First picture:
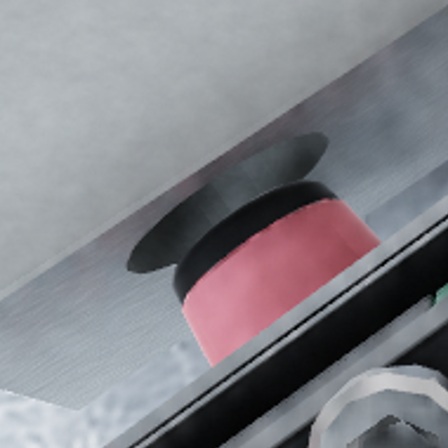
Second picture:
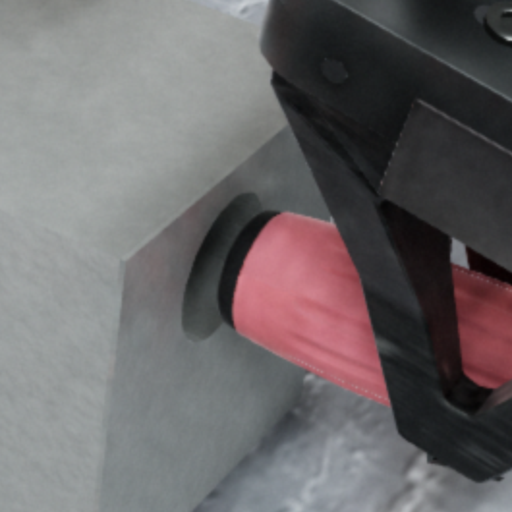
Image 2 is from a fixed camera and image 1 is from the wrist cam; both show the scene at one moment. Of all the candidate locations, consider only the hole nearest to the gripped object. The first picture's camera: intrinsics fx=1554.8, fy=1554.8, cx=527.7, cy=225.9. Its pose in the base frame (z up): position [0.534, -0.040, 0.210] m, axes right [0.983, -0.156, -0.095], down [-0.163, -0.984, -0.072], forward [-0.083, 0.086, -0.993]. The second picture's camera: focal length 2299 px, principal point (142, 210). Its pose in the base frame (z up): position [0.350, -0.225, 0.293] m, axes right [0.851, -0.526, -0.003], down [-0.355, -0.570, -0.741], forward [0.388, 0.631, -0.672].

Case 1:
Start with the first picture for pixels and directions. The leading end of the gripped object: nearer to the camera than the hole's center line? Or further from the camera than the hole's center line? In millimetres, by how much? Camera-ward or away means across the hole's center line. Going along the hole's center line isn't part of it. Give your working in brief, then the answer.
The first picture: leading end at (239, 221), hole at (229, 204)
The second picture: leading end at (238, 262), hole at (223, 267)
Let g be the gap along the axis, d the offset away from the first picture's camera, and s the offset to the right in the first picture
s ≈ -0.2 mm
In the first picture it looks 1.9 mm out along the axis: 0.97 g + 0.23 d = 1.9
In the second picture it looks -1.5 mm across the axis (down is positive): 0.8 d - 0.6 s = -1.5
Solving: g = 2.4 mm, d = -2.0 mm
=> 2.0 mm nearer

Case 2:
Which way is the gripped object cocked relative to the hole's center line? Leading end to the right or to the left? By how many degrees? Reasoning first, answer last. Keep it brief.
Leading end at (239, 221)
10 mm back along its center line: (295, 301)
If it were straight, that would be at (295, 301)
The difference has a component of 1.0 px to the right
At about 10.14 px/mm, that's 1.0 / 10.14 = 0.1 mm
Its back end leans asin(0.1 / 10) = 1° that way, so its leading end points to the left
=> 1° left
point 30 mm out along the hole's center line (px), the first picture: (397, 445)
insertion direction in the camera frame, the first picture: [-0.58, -0.81, 0.11]
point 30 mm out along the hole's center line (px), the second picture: (402, 342)
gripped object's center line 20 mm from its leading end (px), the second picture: (358, 310)
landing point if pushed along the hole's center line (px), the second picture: (223, 256)
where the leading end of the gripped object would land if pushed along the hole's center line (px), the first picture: (225, 201)
